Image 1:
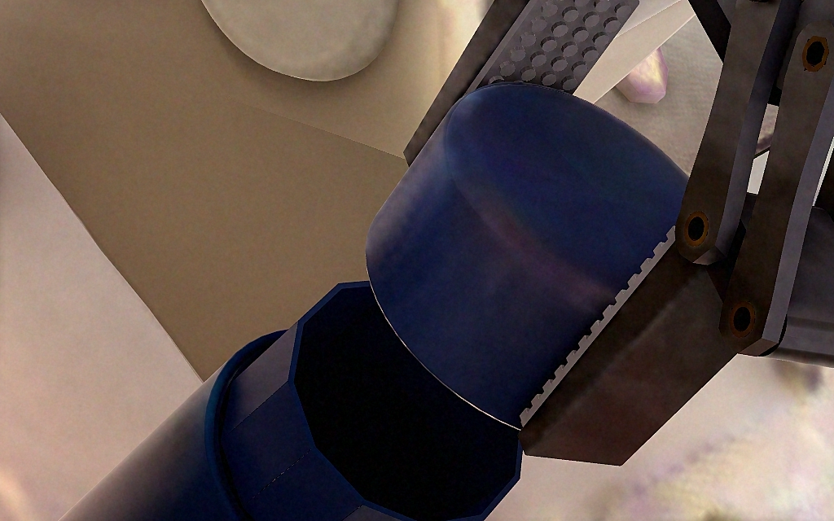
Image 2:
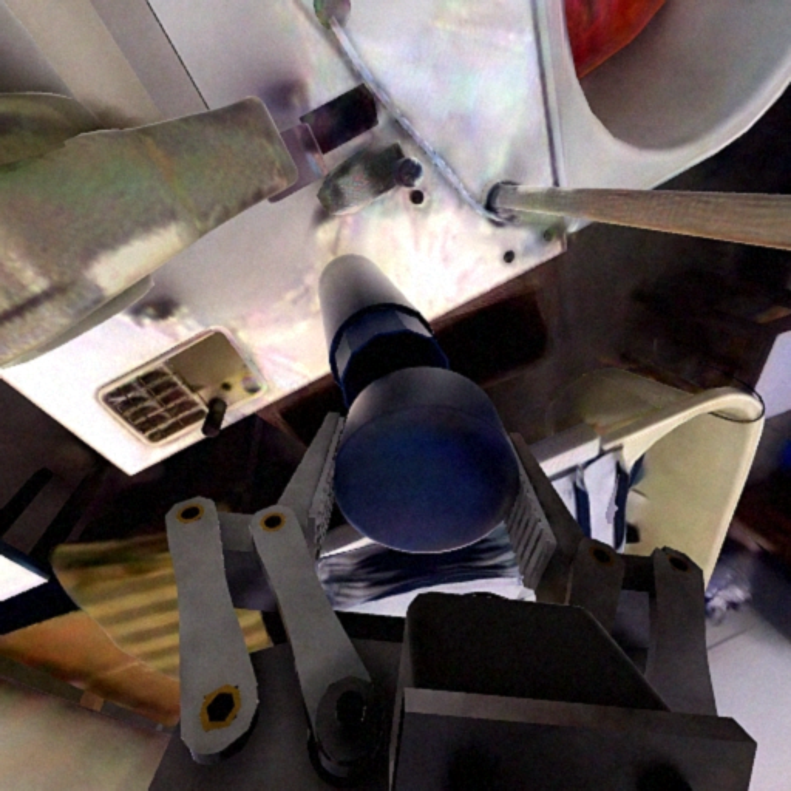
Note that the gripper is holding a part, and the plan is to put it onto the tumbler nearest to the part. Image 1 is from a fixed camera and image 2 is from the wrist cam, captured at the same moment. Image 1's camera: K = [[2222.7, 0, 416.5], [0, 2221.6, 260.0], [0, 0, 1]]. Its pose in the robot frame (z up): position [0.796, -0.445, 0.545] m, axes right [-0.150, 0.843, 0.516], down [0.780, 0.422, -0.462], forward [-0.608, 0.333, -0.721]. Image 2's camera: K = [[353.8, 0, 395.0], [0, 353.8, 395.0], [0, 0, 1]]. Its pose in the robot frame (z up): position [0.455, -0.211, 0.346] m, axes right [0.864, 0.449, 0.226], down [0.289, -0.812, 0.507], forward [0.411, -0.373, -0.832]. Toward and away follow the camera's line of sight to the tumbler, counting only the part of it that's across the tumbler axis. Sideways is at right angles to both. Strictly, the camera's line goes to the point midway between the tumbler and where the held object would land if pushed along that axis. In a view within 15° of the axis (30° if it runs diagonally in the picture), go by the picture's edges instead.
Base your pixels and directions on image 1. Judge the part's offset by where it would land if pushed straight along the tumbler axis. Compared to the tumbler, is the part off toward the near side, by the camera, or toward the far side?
Toward the near side, 3.4 mm.
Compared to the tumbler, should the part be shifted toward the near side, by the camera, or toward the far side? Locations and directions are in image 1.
Toward the far side, 3.4 mm.
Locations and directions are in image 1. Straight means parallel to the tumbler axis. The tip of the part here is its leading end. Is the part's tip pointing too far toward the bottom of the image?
Yes
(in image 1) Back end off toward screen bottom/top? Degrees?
Toward screen top, 11°
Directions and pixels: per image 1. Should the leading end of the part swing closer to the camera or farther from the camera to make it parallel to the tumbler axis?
farther
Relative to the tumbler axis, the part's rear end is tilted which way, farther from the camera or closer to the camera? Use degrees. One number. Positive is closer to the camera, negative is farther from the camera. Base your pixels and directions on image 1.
-11
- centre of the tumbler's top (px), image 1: [410, 400]
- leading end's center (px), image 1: [509, 314]
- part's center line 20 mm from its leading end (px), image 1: [562, 246]
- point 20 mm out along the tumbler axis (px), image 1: [460, 360]
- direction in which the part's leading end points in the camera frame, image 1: [-0.49, 0.67, 0.56]
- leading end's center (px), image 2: [421, 436]
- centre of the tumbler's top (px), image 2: [396, 382]
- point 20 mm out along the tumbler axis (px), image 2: [406, 402]
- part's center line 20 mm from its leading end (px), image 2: [423, 466]
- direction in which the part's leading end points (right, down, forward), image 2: [0.03, -0.46, 0.89]
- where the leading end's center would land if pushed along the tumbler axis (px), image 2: [398, 387]
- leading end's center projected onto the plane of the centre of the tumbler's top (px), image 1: [398, 404]
